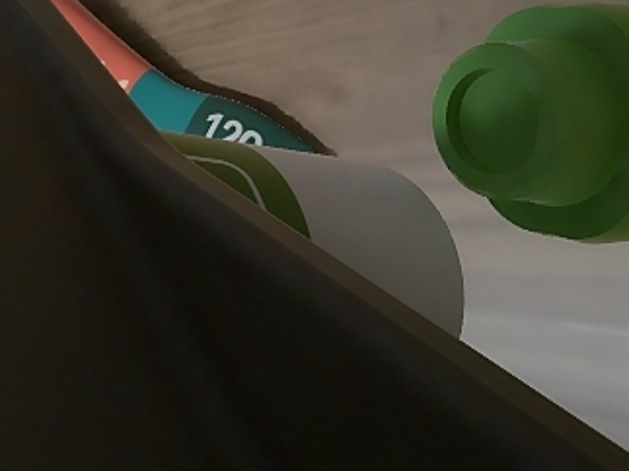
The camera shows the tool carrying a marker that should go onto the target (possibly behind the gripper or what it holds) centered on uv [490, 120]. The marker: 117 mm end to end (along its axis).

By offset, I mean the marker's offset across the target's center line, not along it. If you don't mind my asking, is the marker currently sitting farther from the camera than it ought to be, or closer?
farther

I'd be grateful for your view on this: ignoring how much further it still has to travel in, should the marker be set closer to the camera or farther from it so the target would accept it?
closer

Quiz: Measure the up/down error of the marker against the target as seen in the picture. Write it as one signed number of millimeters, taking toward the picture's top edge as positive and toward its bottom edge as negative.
-10.5 mm

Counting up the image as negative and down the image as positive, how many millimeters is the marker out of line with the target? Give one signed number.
+10.5 mm

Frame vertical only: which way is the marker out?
Toward the bottom

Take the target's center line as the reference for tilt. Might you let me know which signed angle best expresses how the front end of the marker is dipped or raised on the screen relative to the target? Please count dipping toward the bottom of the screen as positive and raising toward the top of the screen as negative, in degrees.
+7°

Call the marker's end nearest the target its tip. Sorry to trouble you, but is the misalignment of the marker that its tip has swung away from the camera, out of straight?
Yes

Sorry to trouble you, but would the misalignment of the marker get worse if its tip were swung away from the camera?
Yes

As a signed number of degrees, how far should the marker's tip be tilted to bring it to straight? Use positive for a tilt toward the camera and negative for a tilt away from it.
+4°
